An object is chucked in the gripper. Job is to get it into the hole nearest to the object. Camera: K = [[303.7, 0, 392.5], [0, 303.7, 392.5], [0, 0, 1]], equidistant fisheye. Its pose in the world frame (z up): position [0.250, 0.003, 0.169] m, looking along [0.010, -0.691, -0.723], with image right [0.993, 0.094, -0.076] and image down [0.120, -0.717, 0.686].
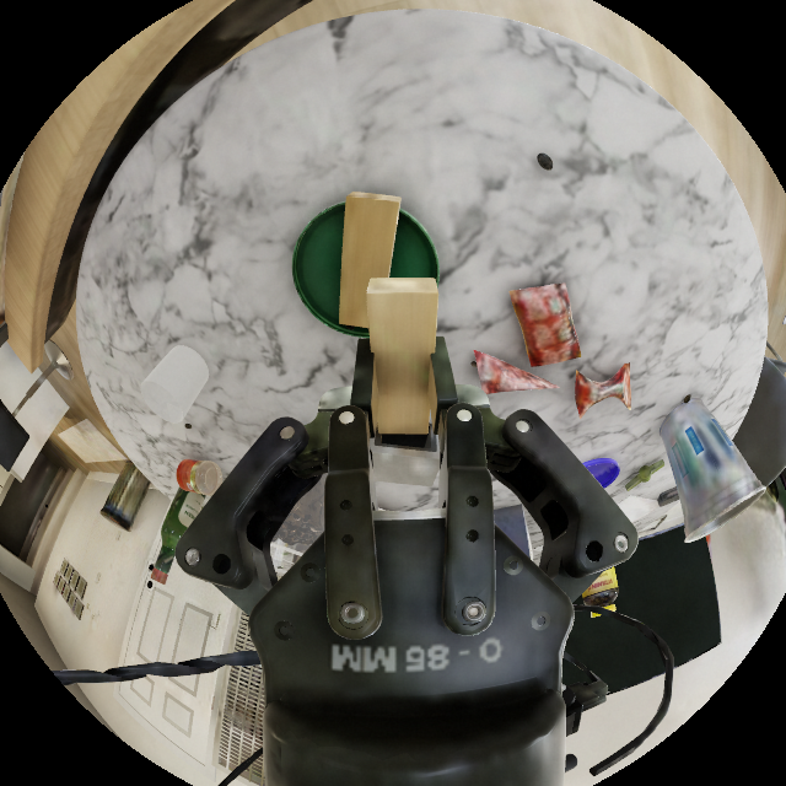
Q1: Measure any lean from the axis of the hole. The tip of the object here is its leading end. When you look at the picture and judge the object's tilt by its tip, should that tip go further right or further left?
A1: The tip should go further left.

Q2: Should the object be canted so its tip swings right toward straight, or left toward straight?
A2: Left

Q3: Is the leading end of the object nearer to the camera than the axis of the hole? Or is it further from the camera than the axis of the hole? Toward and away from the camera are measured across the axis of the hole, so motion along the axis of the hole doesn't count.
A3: Further

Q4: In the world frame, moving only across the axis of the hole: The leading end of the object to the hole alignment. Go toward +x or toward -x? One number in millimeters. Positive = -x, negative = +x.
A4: -2.4

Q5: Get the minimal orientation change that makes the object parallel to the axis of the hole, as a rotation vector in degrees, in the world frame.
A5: [0, 0, -7]

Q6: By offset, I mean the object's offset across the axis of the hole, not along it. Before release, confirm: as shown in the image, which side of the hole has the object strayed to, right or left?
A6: Left

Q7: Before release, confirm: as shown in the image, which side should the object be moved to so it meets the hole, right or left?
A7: Right

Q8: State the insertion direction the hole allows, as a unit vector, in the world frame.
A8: [0.00, -1.00, 0.00]

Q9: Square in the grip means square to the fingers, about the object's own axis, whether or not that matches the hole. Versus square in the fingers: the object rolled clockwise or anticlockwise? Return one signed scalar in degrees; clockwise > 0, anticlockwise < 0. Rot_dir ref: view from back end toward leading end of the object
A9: 2

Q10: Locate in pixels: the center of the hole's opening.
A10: (406, 434)

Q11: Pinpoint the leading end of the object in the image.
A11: (403, 423)

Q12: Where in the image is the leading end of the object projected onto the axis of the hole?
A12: (407, 428)

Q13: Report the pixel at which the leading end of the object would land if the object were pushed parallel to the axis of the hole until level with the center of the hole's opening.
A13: (402, 429)
